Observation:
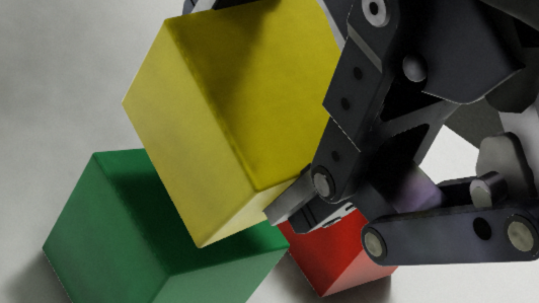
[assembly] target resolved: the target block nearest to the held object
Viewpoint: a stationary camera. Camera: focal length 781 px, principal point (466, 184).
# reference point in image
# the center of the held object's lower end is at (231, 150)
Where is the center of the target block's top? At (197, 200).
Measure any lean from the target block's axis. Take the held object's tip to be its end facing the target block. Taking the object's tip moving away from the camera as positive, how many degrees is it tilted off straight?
24°
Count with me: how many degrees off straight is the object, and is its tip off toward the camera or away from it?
24 degrees, away from the camera.
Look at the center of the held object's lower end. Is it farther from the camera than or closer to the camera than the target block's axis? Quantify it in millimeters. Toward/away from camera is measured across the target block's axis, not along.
farther, 0.3 mm
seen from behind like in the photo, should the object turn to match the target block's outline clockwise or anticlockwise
clockwise
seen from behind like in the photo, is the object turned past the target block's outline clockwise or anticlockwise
anticlockwise
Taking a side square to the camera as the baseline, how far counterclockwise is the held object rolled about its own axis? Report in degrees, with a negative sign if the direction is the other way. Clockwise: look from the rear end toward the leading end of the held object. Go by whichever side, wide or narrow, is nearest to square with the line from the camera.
-26
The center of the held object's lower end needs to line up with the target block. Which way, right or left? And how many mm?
left, 0.1 mm
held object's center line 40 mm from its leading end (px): (279, 94)
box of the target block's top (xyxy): [91, 140, 292, 276]
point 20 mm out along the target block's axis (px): (224, 160)
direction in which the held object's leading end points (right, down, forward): [-0.56, 0.35, 0.76]
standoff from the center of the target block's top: 24.6 mm
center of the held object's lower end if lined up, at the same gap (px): (231, 150)
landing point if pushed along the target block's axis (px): (197, 200)
